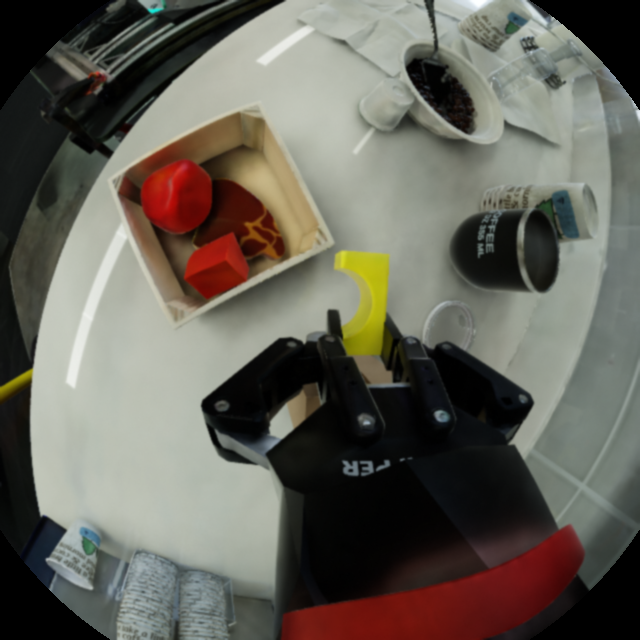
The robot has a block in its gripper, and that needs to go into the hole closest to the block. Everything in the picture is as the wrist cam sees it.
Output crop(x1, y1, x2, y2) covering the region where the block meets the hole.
crop(240, 170, 500, 430)
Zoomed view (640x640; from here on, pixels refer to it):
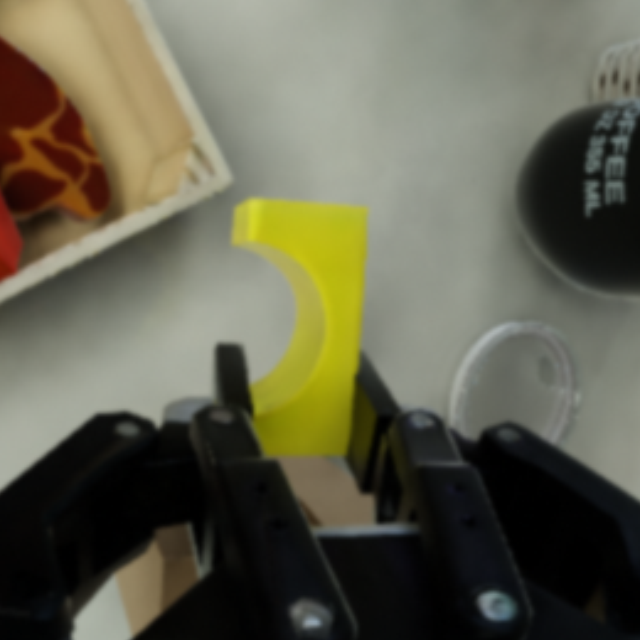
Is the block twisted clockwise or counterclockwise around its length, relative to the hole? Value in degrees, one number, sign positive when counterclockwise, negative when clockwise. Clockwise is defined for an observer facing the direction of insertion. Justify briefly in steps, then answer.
Across its leading end, its midline runs from x=228, y=438 to x=340, y=441
Matched to the hole, that would run from x=231, y=441 to x=336, y=438
So it's rolled about 11° clockwise
Answer: -11
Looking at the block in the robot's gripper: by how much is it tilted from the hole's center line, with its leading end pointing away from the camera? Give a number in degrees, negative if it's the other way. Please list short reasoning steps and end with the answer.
If it were straight, the block would be seen about 75° from end-on
It's seen about 75° from end-on
Its rear end leans 75 - 75 = 0°
Answer: 0
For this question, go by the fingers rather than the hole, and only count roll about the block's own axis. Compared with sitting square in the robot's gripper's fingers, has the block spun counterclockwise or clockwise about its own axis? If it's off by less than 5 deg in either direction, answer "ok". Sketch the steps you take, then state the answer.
Across its leading end, its midline runs from x=228, y=438 to x=340, y=441
Square in the fingers, that would run from x=228, y=437 to x=341, y=441
So it's rolled about 2° counterclockwise
Answer: ok
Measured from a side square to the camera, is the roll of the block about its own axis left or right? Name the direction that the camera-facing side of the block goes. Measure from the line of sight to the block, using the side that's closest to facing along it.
Right
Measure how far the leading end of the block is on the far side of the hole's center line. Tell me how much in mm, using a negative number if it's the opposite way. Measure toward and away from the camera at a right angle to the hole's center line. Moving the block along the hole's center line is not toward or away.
-15.0
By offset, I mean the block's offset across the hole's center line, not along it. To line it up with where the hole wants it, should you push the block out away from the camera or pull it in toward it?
Push out
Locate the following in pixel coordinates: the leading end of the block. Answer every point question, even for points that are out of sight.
x=285, y=439
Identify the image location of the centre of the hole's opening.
x=266, y=513
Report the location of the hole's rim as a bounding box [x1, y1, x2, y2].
[203, 491, 325, 539]
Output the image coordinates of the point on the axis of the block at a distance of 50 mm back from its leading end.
x=298, y=251
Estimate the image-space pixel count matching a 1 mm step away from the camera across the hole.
1.2
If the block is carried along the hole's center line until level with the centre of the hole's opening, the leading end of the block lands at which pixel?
x=274, y=534
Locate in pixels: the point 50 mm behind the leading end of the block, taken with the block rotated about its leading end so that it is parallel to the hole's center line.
x=303, y=251
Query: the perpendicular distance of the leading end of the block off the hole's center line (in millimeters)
15.3 mm
